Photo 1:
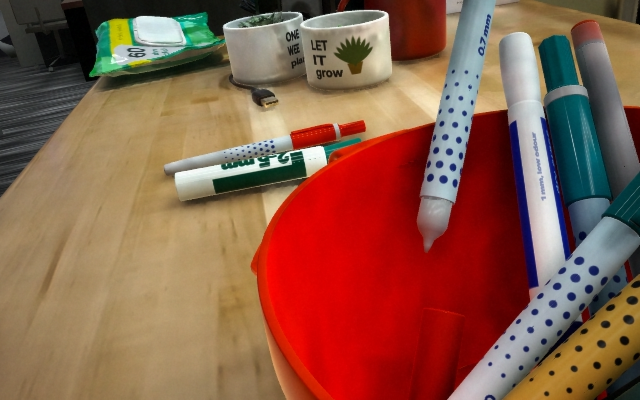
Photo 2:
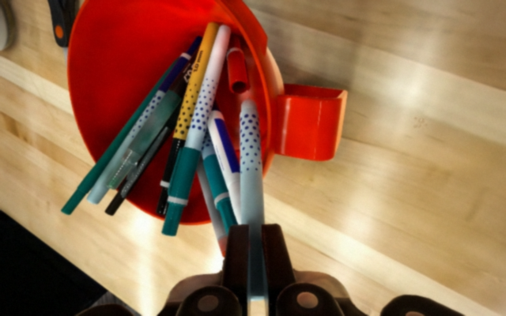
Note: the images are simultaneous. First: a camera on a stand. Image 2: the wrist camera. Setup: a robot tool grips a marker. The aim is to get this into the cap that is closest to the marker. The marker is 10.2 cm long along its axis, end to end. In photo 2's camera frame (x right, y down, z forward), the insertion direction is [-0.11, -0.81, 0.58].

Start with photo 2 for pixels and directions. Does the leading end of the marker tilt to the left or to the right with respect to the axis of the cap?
right
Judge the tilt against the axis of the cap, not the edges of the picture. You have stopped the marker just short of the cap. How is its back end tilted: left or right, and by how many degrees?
Left, 4.4°
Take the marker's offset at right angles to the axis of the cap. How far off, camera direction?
6 mm too close to the camera.
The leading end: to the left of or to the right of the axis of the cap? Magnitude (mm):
5 mm right
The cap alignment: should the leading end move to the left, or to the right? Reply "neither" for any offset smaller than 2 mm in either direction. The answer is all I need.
left
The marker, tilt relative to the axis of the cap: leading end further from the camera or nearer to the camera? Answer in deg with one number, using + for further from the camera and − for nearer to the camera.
+0.7
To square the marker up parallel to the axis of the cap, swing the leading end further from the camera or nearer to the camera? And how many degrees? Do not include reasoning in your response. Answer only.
0.7 degrees nearer
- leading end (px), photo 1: (425, 252)
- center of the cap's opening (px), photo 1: (443, 312)
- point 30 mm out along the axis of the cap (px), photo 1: (461, 205)
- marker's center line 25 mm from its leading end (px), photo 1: (444, 167)
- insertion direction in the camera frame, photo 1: [-0.21, 0.95, -0.23]
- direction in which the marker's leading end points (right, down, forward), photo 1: [-0.24, 0.96, -0.16]
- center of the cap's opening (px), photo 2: (239, 87)
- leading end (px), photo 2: (248, 96)
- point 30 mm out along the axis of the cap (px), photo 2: (243, 123)
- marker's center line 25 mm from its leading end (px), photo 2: (249, 129)
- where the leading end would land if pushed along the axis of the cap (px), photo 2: (246, 78)
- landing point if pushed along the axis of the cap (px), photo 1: (416, 306)
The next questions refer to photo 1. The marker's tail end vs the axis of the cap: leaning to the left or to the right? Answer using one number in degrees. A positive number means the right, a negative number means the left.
+2.2
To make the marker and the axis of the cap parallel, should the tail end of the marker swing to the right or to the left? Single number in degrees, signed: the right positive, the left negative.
-2.2
